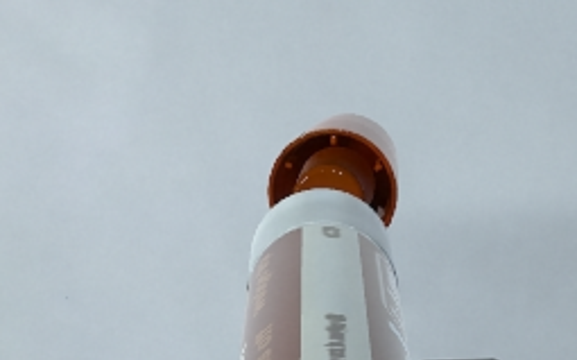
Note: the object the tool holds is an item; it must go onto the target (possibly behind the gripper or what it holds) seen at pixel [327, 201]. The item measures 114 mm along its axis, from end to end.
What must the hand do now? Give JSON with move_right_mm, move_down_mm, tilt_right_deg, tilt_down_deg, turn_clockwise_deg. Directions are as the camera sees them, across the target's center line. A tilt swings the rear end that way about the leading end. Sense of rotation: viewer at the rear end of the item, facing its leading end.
{"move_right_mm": -1.7, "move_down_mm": -2.3, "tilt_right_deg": -7, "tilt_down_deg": -1, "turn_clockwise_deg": 0}
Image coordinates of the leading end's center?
(321,257)
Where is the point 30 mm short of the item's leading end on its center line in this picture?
(323,331)
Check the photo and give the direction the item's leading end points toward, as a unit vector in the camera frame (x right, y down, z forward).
[0.01, -0.34, 0.94]
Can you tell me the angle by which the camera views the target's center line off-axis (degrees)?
14 degrees
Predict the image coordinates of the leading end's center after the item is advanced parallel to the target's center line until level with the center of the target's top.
(340,218)
